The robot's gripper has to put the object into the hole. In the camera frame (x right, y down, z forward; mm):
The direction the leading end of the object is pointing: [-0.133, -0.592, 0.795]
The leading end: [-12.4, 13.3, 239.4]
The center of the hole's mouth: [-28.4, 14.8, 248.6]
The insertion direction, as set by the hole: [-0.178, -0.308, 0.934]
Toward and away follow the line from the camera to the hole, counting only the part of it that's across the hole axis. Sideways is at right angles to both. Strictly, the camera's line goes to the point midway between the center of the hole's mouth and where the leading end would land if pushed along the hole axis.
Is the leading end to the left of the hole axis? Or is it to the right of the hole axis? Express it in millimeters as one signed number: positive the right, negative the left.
+14.8

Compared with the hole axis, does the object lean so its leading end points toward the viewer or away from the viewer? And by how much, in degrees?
17 degrees toward

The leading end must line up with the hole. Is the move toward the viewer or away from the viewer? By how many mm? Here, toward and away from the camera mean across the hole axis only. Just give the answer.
1.0 mm away

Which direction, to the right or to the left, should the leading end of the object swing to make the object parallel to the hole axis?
Left
